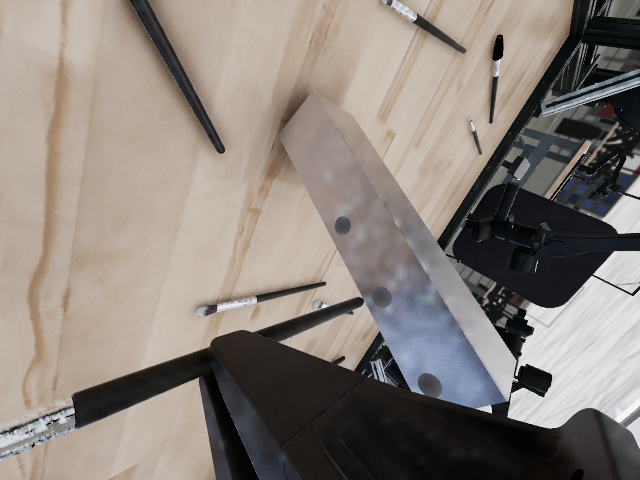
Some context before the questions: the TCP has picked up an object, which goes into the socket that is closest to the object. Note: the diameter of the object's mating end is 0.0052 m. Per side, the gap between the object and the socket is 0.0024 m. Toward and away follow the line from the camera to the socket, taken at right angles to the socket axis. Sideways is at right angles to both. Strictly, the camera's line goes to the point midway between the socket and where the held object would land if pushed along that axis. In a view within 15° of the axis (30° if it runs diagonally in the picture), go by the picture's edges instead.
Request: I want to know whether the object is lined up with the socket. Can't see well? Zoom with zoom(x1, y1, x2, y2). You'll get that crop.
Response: zoom(300, 250, 400, 350)
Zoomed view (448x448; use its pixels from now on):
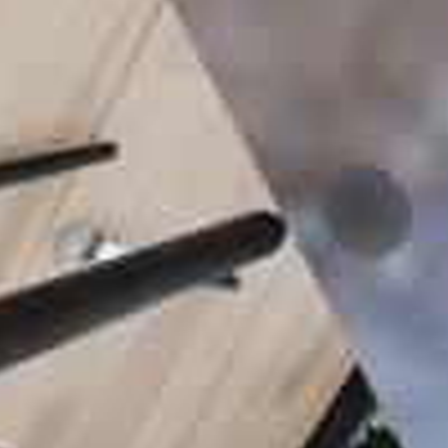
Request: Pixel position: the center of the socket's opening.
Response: [365, 211]
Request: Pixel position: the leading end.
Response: [274, 227]
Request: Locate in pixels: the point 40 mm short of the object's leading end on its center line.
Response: [30, 323]
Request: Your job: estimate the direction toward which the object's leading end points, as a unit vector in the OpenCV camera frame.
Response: [0.62, -0.02, 0.78]
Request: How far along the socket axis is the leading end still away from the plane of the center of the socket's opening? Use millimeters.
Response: 3.0 mm
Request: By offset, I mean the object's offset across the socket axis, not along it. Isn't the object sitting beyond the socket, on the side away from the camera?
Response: Yes
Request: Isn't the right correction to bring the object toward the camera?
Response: Yes
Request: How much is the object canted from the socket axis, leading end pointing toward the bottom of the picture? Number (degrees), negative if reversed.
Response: -1
